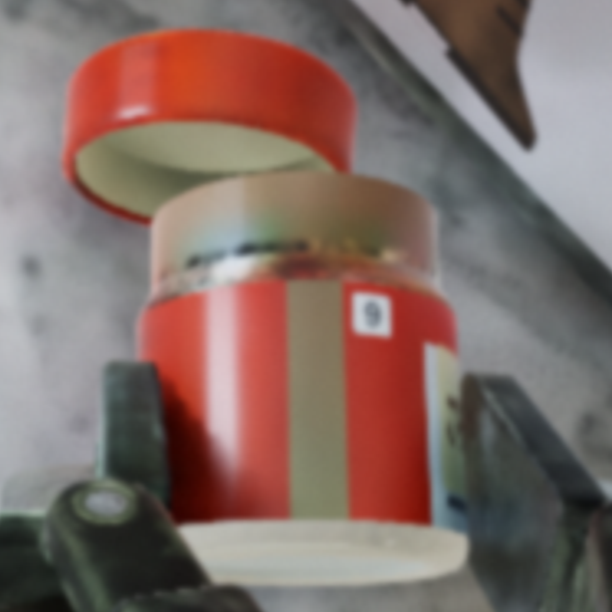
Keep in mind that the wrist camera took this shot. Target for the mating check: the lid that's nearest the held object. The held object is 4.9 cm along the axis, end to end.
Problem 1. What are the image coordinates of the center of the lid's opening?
(204, 182)

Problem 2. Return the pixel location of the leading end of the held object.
(291, 227)

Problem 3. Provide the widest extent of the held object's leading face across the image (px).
285

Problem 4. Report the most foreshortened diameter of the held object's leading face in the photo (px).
103

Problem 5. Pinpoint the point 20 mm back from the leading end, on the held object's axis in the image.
(294, 361)

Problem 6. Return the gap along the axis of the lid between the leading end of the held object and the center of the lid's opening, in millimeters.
8.3

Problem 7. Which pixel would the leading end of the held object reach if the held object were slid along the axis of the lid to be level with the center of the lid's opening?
(294, 173)

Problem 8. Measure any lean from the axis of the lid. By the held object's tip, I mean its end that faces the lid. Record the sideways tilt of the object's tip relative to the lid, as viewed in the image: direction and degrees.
Left, 4°

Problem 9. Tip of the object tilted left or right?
Left

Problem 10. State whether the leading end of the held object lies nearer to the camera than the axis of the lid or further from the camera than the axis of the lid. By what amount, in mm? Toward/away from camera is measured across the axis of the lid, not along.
4.9 mm nearer

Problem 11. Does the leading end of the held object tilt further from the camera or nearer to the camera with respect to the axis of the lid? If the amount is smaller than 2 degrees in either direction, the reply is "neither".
neither
